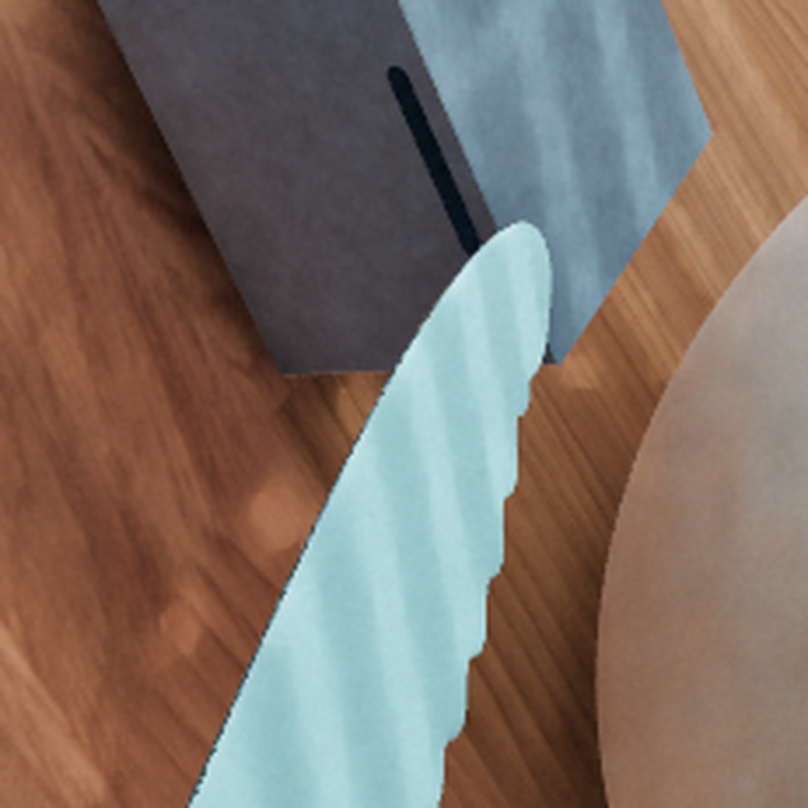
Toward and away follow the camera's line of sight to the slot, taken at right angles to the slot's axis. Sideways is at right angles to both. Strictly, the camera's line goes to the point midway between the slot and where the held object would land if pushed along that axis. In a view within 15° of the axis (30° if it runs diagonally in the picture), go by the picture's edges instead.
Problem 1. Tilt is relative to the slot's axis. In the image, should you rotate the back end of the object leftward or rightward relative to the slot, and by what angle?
Leftward, 6.1°

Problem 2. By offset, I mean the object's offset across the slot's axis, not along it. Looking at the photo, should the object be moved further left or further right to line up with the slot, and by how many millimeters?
Further left, 17.9 mm

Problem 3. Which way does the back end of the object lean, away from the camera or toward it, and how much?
Toward the camera, 13.7 degrees.

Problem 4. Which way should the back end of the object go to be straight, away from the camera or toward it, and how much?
Away from the camera, 13.7 degrees.

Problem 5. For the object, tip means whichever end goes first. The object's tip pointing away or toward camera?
away

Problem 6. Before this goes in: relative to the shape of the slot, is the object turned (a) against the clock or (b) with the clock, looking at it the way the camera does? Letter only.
b

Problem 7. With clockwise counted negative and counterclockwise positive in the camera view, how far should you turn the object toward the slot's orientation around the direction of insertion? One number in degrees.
+5.9°
